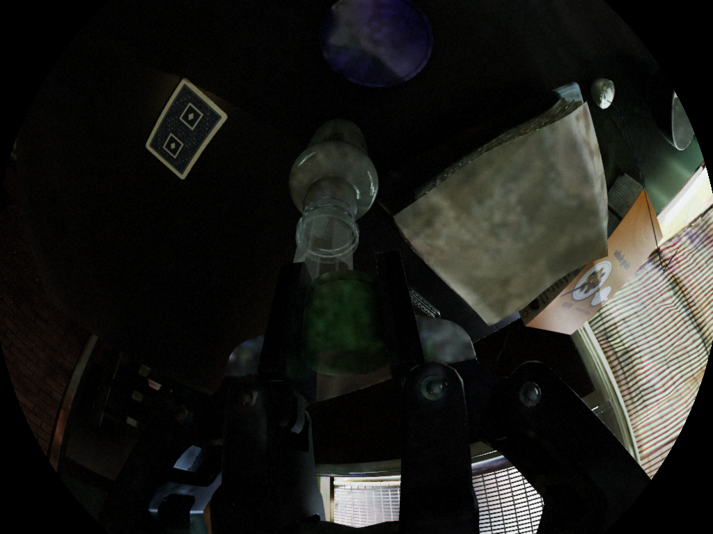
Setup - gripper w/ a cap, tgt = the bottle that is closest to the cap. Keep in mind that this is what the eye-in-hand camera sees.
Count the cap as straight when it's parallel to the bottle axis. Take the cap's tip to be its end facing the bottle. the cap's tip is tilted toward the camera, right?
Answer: yes
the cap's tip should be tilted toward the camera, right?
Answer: no
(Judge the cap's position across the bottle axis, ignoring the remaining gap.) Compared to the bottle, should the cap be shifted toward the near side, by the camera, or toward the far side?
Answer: Toward the near side, 3 mm.
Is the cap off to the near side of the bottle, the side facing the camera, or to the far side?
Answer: far
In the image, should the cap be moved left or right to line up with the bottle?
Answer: Left
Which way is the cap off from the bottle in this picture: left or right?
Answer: right
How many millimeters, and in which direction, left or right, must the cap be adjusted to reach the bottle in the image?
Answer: 7 mm, left
